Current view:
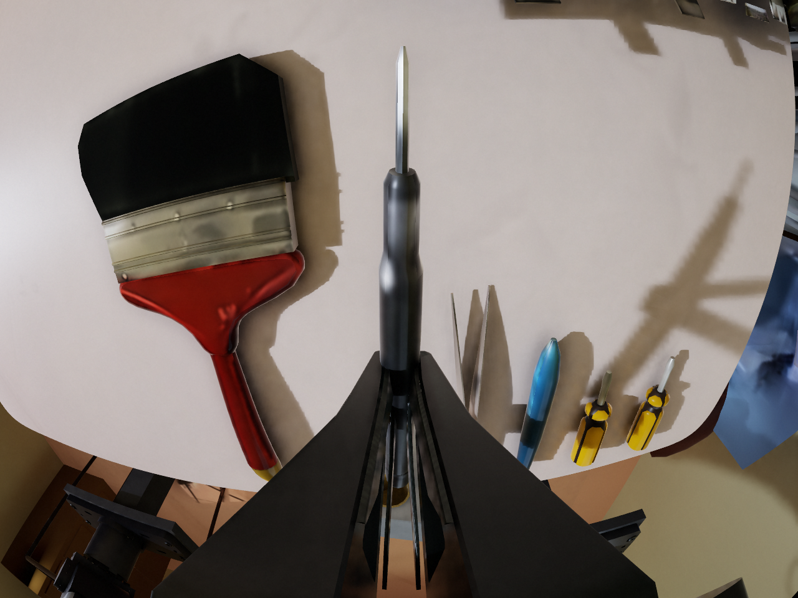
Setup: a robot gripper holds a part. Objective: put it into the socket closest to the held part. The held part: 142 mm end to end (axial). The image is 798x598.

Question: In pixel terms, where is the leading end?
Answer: [398, 476]
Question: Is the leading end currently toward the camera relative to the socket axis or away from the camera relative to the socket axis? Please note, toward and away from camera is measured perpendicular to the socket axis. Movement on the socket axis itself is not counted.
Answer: Away
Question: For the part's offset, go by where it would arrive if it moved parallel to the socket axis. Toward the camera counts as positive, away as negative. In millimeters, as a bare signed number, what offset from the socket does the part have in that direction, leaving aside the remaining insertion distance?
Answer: -2
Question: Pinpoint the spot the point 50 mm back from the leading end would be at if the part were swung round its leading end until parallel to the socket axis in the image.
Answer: [389, 384]
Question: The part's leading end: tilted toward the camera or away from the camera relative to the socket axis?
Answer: Away
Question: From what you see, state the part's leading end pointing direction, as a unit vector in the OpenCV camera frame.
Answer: [-0.01, 0.79, 0.61]
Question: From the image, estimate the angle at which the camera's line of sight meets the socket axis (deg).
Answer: 34°
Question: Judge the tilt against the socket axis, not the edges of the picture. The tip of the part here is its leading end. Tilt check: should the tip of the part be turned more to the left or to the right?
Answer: right
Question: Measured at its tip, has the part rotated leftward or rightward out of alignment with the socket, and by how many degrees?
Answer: Leftward, 2°
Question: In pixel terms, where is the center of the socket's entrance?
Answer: [390, 490]
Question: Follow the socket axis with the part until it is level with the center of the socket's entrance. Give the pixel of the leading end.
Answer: [399, 485]
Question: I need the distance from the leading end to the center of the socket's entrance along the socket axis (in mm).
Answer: 6 mm
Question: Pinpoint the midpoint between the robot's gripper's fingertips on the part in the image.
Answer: [398, 370]
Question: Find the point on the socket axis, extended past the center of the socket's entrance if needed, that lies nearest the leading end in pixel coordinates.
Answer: [389, 481]
